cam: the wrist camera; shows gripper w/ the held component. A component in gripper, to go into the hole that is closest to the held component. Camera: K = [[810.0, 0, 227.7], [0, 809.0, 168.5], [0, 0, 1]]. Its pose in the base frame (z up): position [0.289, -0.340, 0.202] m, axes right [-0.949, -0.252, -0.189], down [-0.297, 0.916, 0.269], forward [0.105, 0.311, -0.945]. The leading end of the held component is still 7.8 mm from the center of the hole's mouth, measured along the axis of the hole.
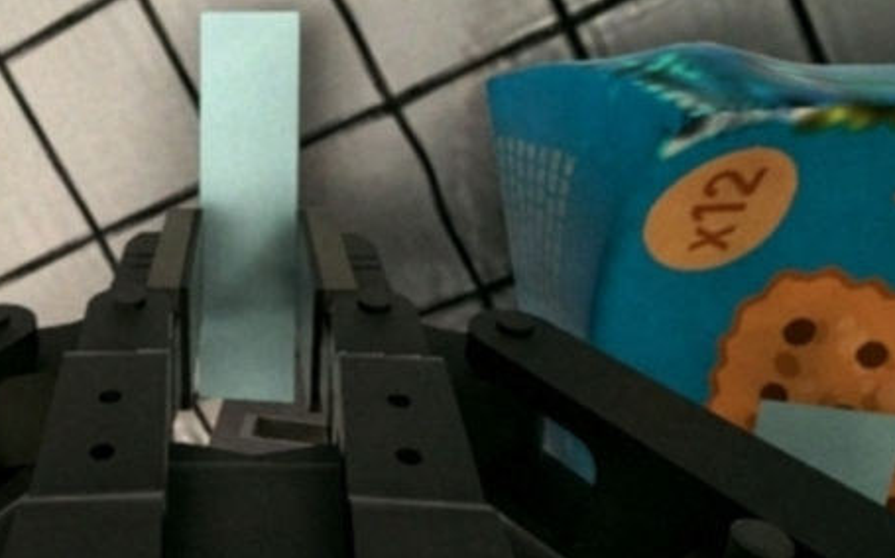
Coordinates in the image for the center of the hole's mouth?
(309, 433)
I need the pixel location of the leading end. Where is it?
(246, 396)
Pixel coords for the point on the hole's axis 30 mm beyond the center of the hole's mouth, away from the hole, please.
(317, 297)
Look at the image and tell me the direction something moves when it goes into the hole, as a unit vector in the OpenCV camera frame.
[-0.02, 0.96, 0.28]
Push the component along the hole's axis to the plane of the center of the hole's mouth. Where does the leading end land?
(245, 430)
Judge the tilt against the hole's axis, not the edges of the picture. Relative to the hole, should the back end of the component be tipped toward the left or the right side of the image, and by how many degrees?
Toward the right side, 2 degrees
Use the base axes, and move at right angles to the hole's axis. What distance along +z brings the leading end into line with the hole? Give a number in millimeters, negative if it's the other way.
-1.7
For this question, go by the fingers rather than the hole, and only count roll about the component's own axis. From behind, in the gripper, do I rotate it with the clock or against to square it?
against
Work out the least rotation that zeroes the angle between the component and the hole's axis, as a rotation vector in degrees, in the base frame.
[-11, -3, -3]
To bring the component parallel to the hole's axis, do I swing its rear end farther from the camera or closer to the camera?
closer
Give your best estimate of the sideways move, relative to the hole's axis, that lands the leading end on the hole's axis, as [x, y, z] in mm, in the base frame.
[-12.5, -3.0, -1.7]
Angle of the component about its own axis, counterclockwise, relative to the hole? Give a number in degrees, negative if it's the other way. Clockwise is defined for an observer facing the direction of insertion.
3
